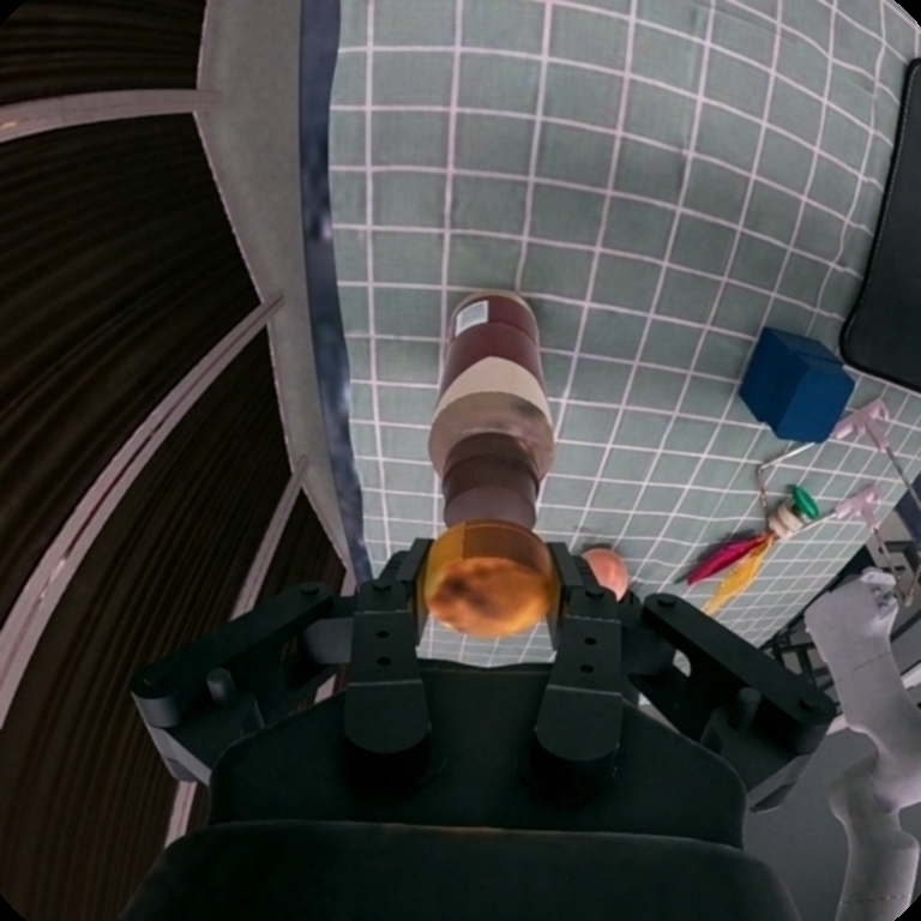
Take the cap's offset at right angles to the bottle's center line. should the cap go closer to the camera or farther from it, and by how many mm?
farther from the camera, 4 mm
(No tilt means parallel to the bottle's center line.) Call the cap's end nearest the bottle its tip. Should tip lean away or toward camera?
toward
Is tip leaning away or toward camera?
away
